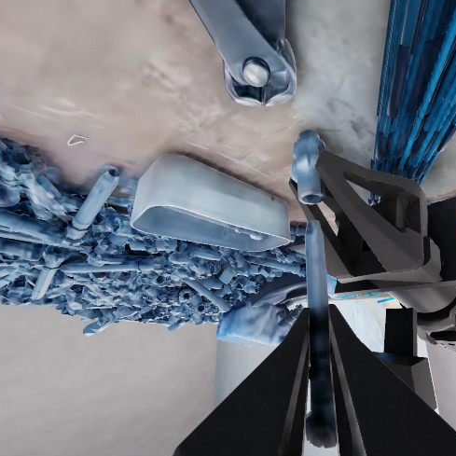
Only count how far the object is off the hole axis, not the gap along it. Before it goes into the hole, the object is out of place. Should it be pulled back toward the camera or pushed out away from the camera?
Pulled back
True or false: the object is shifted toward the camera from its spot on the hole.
False
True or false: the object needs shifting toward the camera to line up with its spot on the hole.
True
